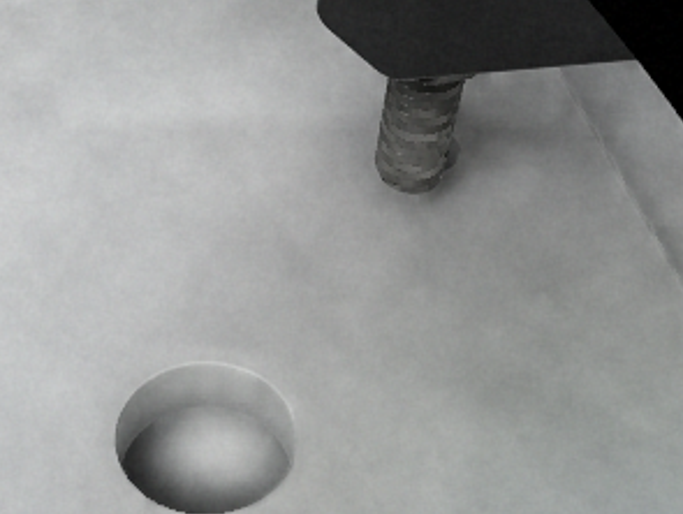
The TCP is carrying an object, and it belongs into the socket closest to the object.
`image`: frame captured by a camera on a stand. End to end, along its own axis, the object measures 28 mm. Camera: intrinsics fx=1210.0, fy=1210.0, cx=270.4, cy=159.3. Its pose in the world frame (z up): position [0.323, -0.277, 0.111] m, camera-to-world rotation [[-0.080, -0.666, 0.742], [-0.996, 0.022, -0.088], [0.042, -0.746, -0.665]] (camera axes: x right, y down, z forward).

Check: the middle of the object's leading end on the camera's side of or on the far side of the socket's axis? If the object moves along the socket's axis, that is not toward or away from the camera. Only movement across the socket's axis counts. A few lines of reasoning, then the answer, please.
Bottom at (408, 167), socket at (423, 146)
Gap along the axis ≈ 2.2 mm
Pushed straight in, it lands at (406, 181)
Its miss has a component of 36.6 px towards the camera
Scale that way ≈ 5.43 px/mm
Offset = 36.6 / 5.43 = 6.7 mm
Answer: camera's side
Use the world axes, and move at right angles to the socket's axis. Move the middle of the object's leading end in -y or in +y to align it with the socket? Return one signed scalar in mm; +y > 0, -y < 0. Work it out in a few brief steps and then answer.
Move right ≈ 1.4 mm, along [-0.27, -0.96, 0.00]
Move away from the camera ≈ 6.7 mm, along [0.96, -0.27, 0.00]
y: 1.4 × -0.96 + 6.7 × -0.27 = -3.2 mm
Answer: -3.2
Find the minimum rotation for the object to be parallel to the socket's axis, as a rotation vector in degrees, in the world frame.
[1, 7, 0]
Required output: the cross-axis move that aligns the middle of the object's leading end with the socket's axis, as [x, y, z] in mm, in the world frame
[6.1, -3.2, 0.0]
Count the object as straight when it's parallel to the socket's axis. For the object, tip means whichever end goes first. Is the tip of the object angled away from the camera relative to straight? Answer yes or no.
yes
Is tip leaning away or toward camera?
away
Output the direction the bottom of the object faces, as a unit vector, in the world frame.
[0.12, -0.01, -0.99]
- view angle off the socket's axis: 50°
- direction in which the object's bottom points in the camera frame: [-0.04, 0.66, 0.75]
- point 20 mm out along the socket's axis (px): (446, 12)
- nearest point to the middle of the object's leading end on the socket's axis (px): (426, 133)
